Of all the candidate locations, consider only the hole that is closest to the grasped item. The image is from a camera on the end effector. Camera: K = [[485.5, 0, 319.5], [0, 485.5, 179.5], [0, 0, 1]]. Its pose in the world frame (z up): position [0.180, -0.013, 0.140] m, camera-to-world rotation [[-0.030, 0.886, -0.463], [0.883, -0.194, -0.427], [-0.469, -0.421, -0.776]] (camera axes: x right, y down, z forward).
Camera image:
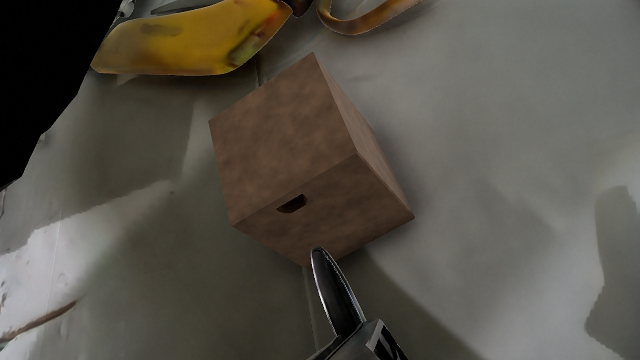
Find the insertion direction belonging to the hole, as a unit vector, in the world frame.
[-0.94, -0.35, 0.00]
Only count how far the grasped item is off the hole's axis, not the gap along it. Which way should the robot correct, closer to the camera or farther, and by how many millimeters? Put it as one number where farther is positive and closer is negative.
+8.8 mm
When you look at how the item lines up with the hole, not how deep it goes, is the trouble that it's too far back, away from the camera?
No
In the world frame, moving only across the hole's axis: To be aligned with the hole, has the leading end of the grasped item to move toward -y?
yes
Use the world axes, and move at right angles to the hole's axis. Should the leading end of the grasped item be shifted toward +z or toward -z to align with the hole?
-z
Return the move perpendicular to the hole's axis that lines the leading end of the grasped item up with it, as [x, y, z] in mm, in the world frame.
[1.9, -5.1, -7.3]
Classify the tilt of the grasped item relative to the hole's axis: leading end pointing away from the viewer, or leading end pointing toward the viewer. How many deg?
toward, 15.4°
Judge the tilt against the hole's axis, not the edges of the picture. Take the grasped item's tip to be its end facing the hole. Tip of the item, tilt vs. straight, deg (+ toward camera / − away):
15.4°
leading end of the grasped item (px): [317, 247]
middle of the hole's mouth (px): [293, 205]
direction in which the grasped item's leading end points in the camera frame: [-0.39, -0.85, 0.34]
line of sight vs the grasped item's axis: 77.3°
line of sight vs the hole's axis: 56.2°
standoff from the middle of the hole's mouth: 19.2 mm
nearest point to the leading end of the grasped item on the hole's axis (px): [313, 267]
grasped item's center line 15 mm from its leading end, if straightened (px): [337, 307]
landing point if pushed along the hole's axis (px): [296, 183]
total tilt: 16.3°
